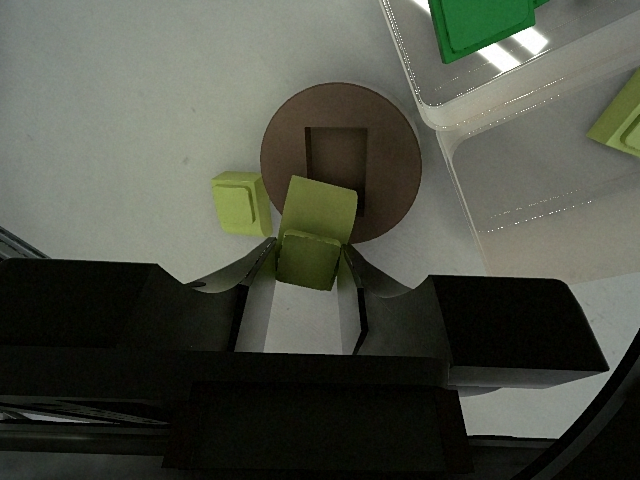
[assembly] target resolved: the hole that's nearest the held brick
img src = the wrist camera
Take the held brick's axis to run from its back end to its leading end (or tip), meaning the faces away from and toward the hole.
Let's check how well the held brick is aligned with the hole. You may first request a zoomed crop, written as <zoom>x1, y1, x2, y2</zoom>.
<zoom>200, 50, 450, 300</zoom>
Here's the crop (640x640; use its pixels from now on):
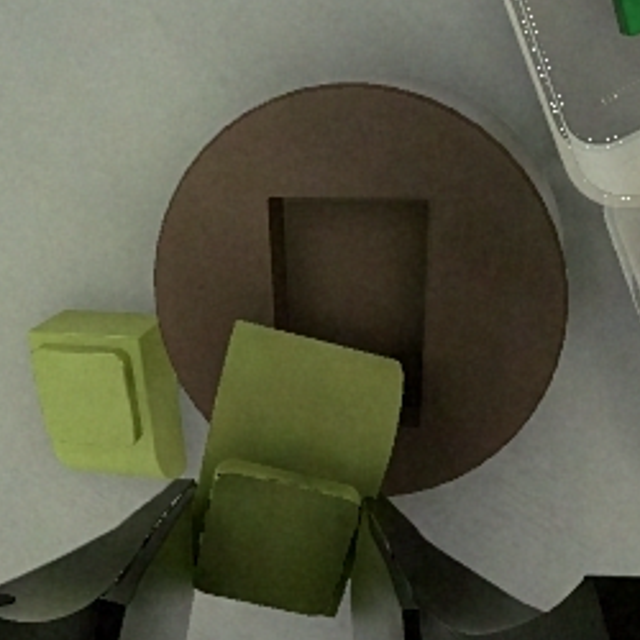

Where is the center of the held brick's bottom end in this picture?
(288, 452)

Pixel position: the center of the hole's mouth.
(347, 317)

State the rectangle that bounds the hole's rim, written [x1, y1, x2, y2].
[267, 196, 429, 427]

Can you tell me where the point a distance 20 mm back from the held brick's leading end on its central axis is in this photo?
(285, 499)

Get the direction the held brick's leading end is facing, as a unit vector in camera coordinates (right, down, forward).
[0.01, -0.46, 0.89]

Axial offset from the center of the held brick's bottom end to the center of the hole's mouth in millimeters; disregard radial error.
25 mm

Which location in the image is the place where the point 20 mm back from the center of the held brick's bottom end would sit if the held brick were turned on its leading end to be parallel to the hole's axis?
(258, 503)

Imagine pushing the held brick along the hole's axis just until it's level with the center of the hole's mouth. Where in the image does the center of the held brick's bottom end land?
(318, 402)

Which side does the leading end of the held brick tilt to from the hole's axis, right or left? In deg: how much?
Left, 14°

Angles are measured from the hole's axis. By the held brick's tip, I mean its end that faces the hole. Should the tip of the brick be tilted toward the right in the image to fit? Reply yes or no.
yes

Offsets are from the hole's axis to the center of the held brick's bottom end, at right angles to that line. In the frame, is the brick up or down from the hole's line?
It's down from the line in the frame.

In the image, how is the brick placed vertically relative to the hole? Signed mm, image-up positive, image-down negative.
-20 mm

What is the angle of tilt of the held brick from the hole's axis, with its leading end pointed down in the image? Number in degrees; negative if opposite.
3

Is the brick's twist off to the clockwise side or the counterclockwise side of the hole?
clockwise

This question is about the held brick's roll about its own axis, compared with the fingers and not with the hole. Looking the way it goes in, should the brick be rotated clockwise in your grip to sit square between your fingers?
No

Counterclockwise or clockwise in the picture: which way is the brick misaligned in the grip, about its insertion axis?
clockwise
